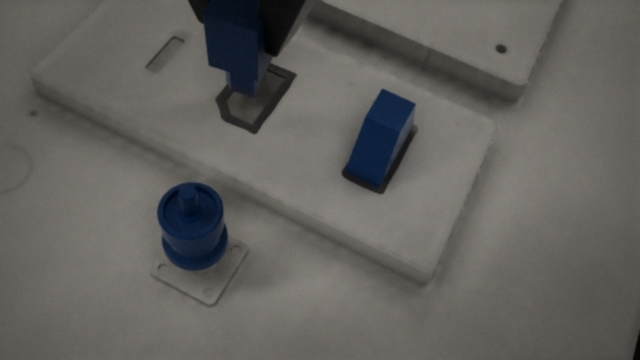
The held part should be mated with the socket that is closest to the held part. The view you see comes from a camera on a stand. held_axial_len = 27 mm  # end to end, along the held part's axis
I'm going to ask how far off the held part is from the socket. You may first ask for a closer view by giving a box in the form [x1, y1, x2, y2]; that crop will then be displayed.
[140, 0, 350, 210]
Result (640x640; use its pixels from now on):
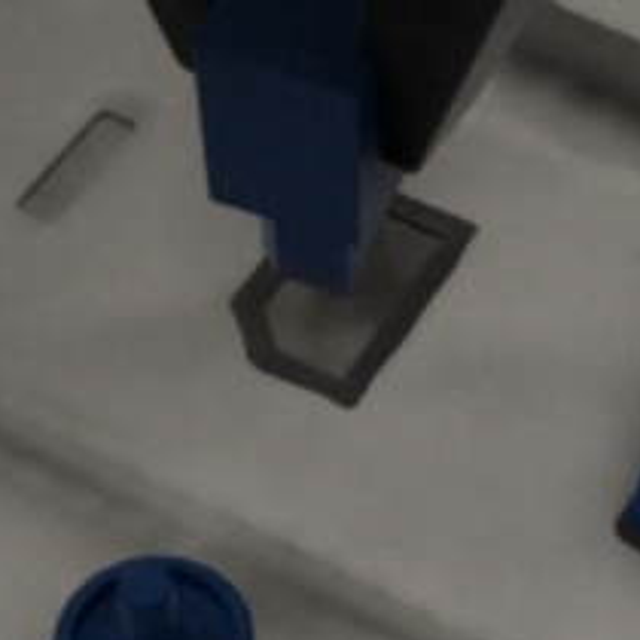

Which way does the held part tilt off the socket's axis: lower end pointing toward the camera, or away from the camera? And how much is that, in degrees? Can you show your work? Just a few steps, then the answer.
Lower end at (338, 204)
20 mm back along its center line: (333, 31)
If it were straight, that would be at (336, 20)
The difference has a component of 10.6 px toward the camera
At about 10.02 px/mm, that's 10.6 / 10.02 = 1.1 mm
Its top leans asin(1.1 / 20) = 3° that way, so its lower end points away from the camera
Answer: Away, 3°

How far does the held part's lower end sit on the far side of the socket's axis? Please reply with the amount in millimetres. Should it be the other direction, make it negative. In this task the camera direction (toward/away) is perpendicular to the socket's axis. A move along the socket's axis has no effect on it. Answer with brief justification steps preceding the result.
Lower end at (338, 204), socket at (345, 282)
Gap along the axis ≈ 13.3 mm
Pushed straight in, it lands at (339, 306)
Its miss has a component of 23.8 px toward the camera
Scale that way ≈ 9.08 px/mm
Offset = 23.8 / 9.08 = 2.6 mm
Answer: -2.6
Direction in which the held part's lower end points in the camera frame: [-0.08, 0.47, 0.88]
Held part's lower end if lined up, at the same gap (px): (344, 180)
